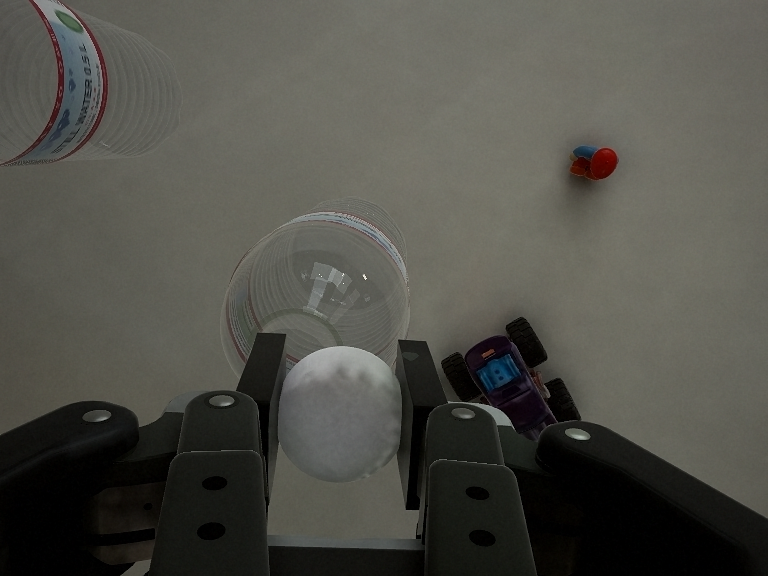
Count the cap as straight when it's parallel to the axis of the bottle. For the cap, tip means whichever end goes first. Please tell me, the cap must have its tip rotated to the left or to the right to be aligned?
To the right.
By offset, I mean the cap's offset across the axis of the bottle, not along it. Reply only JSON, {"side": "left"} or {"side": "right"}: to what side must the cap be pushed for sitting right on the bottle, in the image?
{"side": "left"}
